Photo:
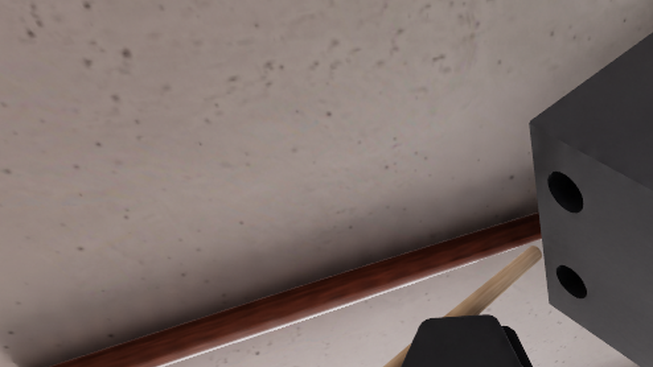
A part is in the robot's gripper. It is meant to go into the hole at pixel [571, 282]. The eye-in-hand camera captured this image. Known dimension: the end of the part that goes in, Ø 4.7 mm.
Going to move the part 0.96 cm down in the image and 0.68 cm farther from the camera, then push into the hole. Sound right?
No. Tilt the part's tail end 8° closer to the camera, pivoting on its leading end. Then make that move, and push it straight in.
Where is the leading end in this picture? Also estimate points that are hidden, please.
[538, 250]
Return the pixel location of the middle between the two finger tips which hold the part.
[468, 324]
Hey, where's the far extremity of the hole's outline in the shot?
[563, 287]
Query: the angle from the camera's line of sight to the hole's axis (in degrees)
63
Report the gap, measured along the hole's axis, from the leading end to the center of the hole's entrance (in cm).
0.46
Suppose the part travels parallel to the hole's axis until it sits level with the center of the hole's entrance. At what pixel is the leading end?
[553, 237]
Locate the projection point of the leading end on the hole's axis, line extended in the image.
[556, 294]
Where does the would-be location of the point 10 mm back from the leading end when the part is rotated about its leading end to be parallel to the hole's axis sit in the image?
[503, 279]
